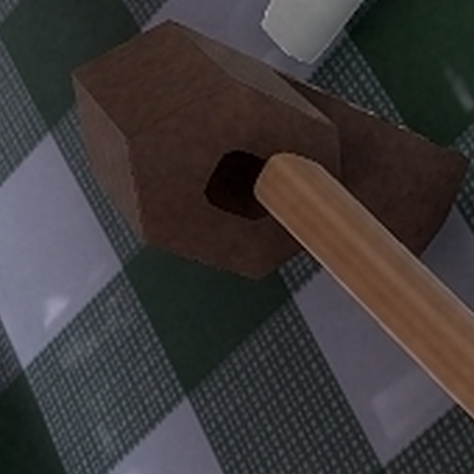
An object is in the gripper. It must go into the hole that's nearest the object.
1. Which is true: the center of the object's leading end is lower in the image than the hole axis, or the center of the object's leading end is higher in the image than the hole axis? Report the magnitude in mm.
Higher, 2 mm
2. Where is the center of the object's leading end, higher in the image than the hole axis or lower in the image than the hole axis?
Higher
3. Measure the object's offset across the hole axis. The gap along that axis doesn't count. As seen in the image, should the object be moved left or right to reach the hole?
Left
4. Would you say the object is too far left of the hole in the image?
No
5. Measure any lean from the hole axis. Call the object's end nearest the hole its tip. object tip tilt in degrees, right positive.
-5.6
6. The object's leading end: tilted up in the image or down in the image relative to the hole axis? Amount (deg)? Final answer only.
Up, 15.1°
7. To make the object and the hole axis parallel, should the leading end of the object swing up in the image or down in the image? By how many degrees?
Down, 15.1°
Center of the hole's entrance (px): (246, 185)
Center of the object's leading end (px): (283, 175)
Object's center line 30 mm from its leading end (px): (459, 350)
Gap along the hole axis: 4 mm
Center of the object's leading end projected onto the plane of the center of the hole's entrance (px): (270, 162)
